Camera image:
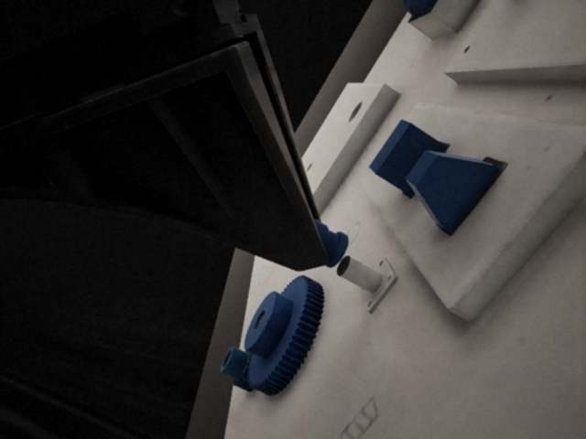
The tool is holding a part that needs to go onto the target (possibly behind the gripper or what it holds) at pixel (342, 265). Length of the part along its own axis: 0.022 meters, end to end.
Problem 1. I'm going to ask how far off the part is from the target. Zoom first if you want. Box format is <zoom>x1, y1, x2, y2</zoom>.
<zoom>290, 190, 390, 290</zoom>
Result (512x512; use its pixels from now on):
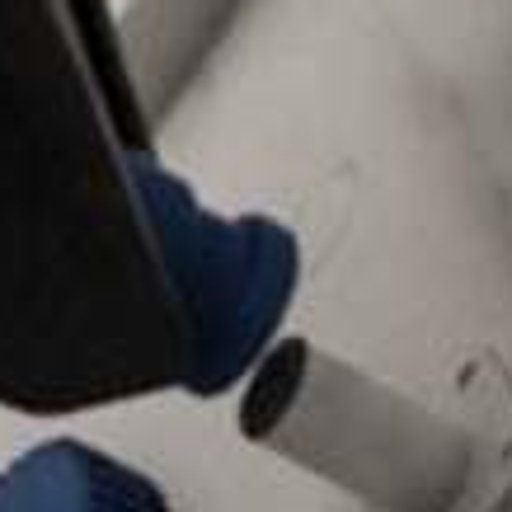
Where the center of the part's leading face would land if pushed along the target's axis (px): (282, 335)
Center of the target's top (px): (268, 384)
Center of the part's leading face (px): (247, 315)
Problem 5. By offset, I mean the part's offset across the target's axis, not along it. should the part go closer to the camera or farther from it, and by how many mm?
closer to the camera, 2.3 mm
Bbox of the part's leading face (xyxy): [194, 230, 303, 402]
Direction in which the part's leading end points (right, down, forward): [0.86, 0.47, 0.21]
